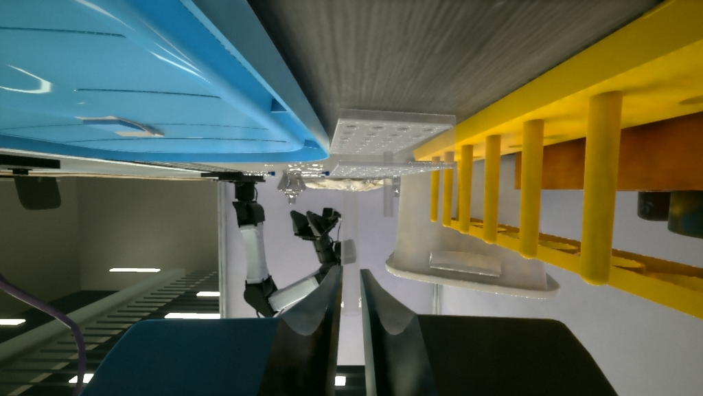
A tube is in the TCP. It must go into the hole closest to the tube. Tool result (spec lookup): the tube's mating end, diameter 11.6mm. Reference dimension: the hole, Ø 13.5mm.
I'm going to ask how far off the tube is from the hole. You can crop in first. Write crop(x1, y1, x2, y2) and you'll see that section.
crop(290, 140, 390, 240)
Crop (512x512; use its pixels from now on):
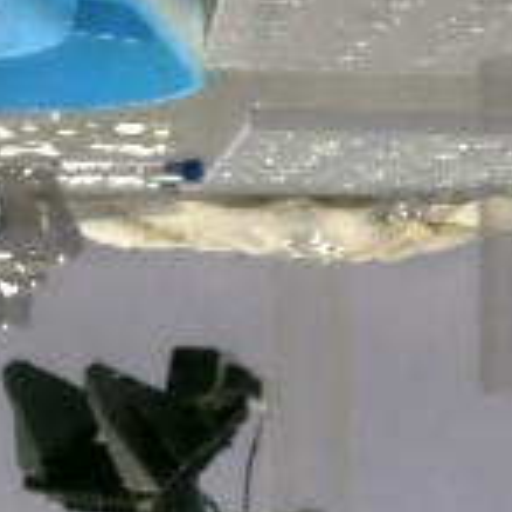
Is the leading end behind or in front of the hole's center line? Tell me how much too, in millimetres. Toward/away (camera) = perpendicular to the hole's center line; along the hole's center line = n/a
Unclear from this view: somewhere between 25 mm in front and 4 mm in front. I'd look again from closer, or from another side.
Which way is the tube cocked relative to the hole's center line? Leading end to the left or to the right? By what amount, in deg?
1° left
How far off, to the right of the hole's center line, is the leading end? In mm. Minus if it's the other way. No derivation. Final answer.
0
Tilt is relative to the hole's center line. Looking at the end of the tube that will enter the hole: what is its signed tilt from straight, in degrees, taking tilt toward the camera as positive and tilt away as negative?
-13°
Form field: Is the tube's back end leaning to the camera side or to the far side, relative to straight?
The back end leans 13° to the camera side.
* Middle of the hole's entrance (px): (311, 142)
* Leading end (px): (310, 232)
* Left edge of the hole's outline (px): (260, 141)
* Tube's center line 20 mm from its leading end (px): (310, 387)
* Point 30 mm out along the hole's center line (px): (309, 366)
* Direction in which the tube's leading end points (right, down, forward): [-0.01, -0.98, 0.18]
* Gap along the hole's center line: 12 mm
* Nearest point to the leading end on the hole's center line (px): (310, 232)
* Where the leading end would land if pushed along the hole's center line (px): (310, 137)
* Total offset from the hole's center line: 6 mm
